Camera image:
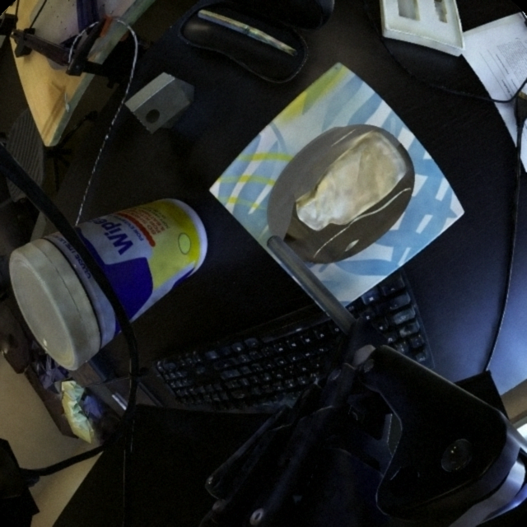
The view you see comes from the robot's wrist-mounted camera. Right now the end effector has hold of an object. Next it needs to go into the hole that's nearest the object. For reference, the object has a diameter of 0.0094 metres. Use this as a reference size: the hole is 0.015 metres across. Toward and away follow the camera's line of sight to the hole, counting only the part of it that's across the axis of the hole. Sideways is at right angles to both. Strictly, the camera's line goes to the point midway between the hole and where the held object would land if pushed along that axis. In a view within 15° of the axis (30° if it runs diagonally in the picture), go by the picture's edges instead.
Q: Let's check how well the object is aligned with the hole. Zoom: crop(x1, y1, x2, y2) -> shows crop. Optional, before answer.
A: crop(90, 60, 360, 330)
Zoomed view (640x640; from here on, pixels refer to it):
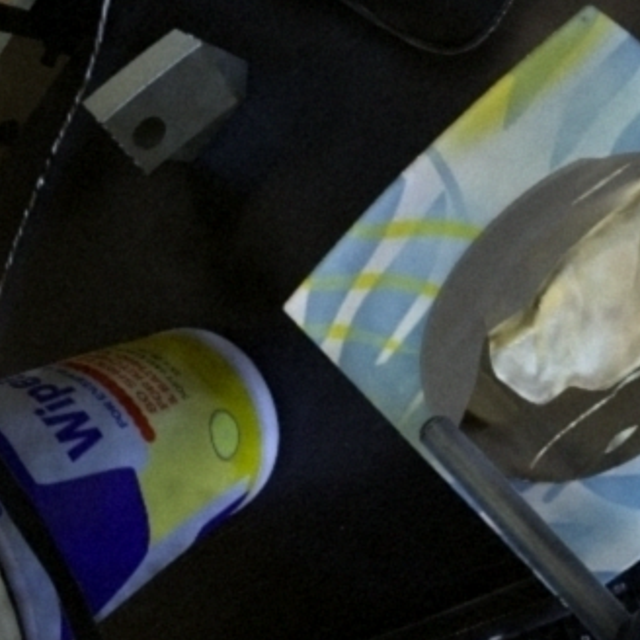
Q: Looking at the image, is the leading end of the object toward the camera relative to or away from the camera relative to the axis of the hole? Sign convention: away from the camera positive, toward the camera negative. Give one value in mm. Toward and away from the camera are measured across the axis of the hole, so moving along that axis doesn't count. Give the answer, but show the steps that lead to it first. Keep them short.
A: Leading end at (428, 423), hole at (149, 133)
Gap along the axis ≈ 174.3 mm
Pushed straight in, it lands at (149, 141)
Its miss has a component of 6.3 px away from the camera
Scale that way ≈ 1.93 px/mm
Offset = 6.3 / 1.93 = 3.3 mm
So: +3.3
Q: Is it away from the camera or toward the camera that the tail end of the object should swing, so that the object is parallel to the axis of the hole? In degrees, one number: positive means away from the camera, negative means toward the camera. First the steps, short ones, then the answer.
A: If it were straight, the object would be seen about 70° from end-on
It's seen about 68° from end-on
Its tail end leans 70 - 68 = 2° toward the camera, so its leading end points away from the camera
So: +2
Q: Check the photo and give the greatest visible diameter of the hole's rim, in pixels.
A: 37 px
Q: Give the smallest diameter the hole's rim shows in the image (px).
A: 29 px
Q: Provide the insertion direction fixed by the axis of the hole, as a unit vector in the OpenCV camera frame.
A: [-0.64, -0.71, 0.30]
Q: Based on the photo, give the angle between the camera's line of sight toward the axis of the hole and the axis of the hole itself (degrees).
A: 31°
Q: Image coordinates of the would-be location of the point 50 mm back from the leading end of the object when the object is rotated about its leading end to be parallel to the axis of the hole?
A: (569, 575)
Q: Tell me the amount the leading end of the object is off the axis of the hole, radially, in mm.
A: 4.0 mm
